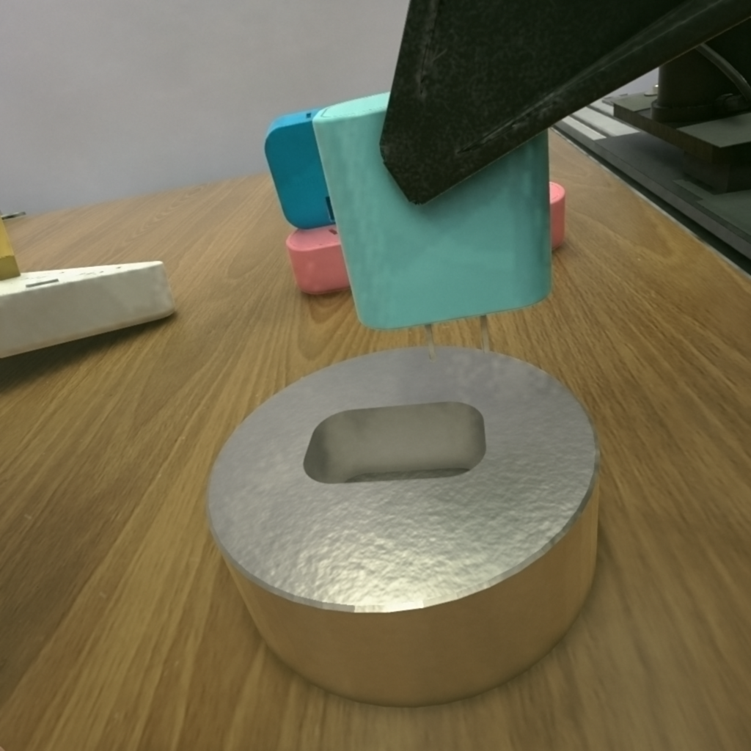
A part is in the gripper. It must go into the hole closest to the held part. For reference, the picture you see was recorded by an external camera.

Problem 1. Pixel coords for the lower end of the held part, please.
(458,353)
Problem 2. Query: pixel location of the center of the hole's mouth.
(393,439)
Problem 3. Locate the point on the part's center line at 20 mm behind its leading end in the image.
(448,277)
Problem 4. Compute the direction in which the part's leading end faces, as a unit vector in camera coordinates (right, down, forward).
[0.19, 0.83, 0.52]
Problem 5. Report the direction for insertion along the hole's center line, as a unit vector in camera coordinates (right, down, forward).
[0.18, 0.84, 0.51]
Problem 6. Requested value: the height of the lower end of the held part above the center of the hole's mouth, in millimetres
14.6
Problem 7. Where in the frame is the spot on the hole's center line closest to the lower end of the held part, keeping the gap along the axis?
(383,390)
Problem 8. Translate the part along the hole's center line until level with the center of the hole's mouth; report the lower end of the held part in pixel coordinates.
(464,402)
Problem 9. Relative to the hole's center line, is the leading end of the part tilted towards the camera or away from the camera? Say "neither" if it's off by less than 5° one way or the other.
neither
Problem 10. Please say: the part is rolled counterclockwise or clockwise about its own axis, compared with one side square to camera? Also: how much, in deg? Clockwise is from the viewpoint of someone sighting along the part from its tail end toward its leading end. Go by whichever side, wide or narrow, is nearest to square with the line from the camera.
2.6° counterclockwise
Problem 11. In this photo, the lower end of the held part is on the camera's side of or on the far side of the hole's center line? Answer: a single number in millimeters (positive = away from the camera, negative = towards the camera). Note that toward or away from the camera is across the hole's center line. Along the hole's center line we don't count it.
11.0
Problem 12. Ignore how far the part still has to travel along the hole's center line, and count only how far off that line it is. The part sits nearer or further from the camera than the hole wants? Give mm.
Further, 11.0 mm.
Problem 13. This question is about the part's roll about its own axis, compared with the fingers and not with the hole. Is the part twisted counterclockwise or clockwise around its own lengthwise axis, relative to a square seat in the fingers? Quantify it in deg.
0.9° counterclockwise
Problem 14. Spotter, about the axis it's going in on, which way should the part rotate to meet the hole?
Clockwise
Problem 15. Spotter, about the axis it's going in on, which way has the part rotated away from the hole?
Counterclockwise
